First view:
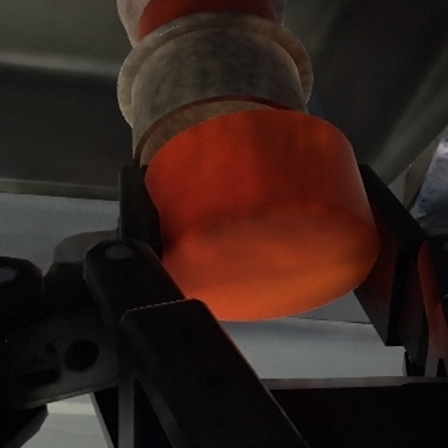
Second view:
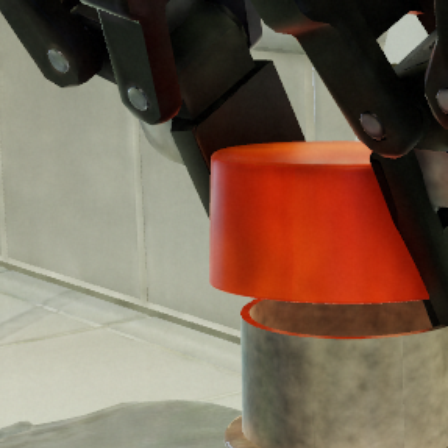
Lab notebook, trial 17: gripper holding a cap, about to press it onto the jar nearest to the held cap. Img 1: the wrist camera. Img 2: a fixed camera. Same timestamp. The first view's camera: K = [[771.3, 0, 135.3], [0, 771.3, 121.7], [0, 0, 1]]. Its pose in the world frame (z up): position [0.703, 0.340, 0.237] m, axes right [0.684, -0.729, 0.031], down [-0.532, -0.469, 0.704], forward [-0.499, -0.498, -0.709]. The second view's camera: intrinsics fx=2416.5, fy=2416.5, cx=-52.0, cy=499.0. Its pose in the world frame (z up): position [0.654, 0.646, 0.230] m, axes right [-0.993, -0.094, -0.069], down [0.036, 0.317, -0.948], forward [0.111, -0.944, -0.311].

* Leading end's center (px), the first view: [248, 176]
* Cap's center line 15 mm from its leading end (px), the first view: [259, 238]
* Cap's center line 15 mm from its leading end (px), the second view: [339, 196]

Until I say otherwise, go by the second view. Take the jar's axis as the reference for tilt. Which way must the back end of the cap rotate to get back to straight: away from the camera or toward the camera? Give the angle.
Toward the camera, 5.1°

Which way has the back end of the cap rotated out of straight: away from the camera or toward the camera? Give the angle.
Away from the camera, 5.1°

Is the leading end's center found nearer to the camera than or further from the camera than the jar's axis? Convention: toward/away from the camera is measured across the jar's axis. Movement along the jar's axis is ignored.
Further

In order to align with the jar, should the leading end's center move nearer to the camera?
Yes
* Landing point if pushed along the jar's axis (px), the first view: [245, 163]
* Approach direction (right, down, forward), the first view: [-0.03, -0.70, 0.71]
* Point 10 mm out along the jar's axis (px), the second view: [353, 251]
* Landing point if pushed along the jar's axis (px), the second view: [337, 304]
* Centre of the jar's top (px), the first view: [224, 162]
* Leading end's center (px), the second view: [336, 284]
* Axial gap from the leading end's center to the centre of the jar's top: 0.0034 m
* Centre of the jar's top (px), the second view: [354, 308]

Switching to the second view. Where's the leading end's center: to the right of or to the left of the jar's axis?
Left

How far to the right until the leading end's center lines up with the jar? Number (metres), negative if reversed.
0.0028
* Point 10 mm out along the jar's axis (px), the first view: [230, 199]
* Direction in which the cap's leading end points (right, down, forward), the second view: [0.01, 0.97, 0.23]

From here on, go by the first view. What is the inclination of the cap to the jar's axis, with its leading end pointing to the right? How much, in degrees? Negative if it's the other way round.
-0.5

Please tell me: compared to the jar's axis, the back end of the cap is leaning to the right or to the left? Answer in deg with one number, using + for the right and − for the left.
0.5
